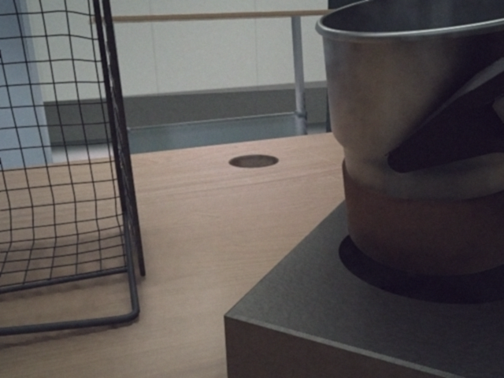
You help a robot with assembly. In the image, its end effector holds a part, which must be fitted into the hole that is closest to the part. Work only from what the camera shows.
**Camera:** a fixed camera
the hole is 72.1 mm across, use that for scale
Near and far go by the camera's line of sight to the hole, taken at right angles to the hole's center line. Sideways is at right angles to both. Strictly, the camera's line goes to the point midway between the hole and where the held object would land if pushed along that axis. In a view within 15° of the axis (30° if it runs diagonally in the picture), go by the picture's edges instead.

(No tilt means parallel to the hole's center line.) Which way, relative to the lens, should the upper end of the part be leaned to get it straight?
Away from the lens

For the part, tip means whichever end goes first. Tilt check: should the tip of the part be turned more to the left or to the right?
left

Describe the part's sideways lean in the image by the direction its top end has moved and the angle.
Left, 4°

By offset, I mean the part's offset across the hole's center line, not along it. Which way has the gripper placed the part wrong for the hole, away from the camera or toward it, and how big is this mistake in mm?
Away from the camera, 8.1 mm.
